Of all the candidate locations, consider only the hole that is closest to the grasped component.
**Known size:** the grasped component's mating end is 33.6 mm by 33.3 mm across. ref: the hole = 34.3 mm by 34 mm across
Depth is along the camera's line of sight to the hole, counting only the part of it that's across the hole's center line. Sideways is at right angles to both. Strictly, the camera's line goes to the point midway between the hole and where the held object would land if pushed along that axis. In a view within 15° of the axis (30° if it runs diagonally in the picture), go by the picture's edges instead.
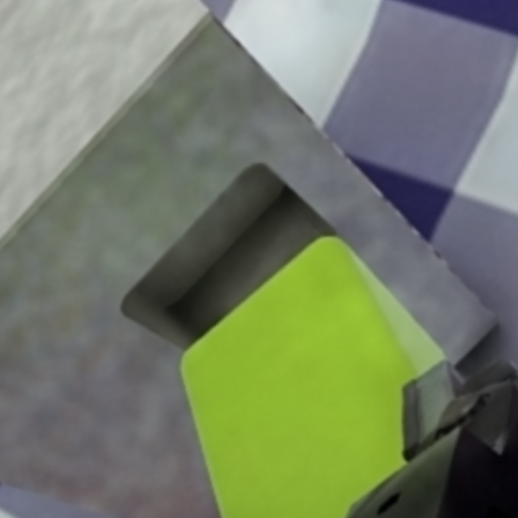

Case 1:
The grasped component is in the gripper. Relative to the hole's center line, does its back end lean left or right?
Left

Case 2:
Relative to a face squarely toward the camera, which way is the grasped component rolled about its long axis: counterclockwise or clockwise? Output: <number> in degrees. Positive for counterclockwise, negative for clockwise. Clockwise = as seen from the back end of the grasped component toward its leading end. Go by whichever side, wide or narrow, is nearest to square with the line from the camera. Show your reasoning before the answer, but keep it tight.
Across its leading end, its midline runs from (238, 415) to (387, 291)
Square to the camera, that would run from (221, 393) to (402, 314)
So it's rolled about 19° counterclockwise
Answer: +19

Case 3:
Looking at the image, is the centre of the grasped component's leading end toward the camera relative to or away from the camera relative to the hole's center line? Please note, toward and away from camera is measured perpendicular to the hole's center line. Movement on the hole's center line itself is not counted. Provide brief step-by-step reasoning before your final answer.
Leading end at (311, 354), hole at (234, 270)
Gap along the axis ≈ 24.2 mm
Pushed straight in, it lands at (230, 261)
Its miss has a component of 8.7 px toward the camera
Scale that way ≈ 3.42 px/mm
Offset = 8.7 / 3.42 = 2.5 mm
Answer: Toward

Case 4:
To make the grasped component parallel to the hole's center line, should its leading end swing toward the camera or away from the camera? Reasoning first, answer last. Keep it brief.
If it were straight, the grasped component would be seen about 60° from end-on
It's seen about 33° from end-on
Its back end leans 60 - 33 = 27° toward the camera, so its leading end points away from the camera
Answer: Toward

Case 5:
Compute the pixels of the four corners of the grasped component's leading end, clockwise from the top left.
(172, 356), (327, 224), (443, 351), (298, 468)

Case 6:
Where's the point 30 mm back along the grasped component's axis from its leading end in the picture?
(356, 456)

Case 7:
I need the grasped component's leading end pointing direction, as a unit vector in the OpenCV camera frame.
[-0.27, -0.60, 0.76]

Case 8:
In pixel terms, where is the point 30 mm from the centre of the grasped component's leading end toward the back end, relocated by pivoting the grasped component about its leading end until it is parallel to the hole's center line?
(422, 480)
